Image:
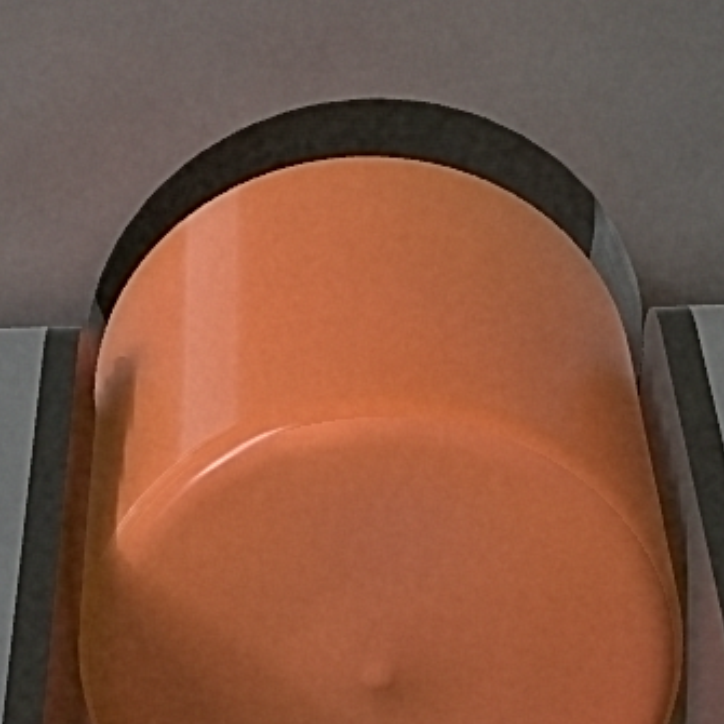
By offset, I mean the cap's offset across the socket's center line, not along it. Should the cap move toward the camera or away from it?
toward

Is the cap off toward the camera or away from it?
away

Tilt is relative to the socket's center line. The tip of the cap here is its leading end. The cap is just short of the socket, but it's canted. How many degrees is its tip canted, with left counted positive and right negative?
-3°

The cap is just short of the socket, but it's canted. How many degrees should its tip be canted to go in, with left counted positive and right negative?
+3°
